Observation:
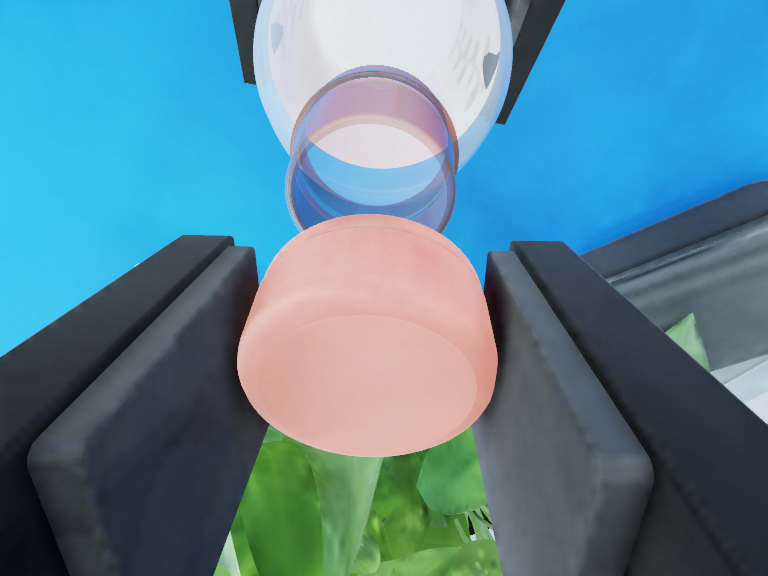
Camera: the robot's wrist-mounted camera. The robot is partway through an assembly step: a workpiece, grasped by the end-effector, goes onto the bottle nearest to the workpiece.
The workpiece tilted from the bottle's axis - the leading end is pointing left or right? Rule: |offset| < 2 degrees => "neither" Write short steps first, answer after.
Leading end at x=372, y=305
10 mm back along its center line: x=368, y=361
If it were straight, that would be at x=368, y=359
The difference has a component of 0.5 px right
At about 8.33 px/mm, that's 0.5 / 8.33 = 0.1 mm
Its back end leans asin(0.1 / 10) = 1° that way, so its leading end points left
Final answer: neither
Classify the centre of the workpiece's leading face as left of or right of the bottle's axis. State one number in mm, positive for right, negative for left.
1.5
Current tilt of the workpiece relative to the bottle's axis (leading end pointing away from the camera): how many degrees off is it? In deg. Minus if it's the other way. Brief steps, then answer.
If it were straight, the workpiece would be seen about 41° from end-on
It's seen about 42° from end-on
Its back end leans 42 - 41 = 1° away from the camera, so its leading end points towards the camera
Final answer: -1
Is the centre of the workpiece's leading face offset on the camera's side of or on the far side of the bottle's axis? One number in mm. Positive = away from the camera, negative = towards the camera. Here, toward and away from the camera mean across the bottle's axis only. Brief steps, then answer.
Leading end at x=372, y=305, bottle at x=370, y=199
Gap along the axis ≈ 13.4 mm
Pushed straight on, it lands at x=376, y=251
Its miss has a component of 50.7 px away from the camera
Scale that way ≈ 5.66 px/mm
Offset = 50.7 / 5.66 = 9.0 mm
Final answer: 9.0
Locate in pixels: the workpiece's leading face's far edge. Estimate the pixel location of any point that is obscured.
x=365, y=375
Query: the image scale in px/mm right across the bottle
6.8
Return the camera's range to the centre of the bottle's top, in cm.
7.1 cm
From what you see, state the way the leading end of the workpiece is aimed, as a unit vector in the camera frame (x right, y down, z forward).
[0.02, -0.64, 0.77]
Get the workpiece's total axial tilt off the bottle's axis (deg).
1 degree
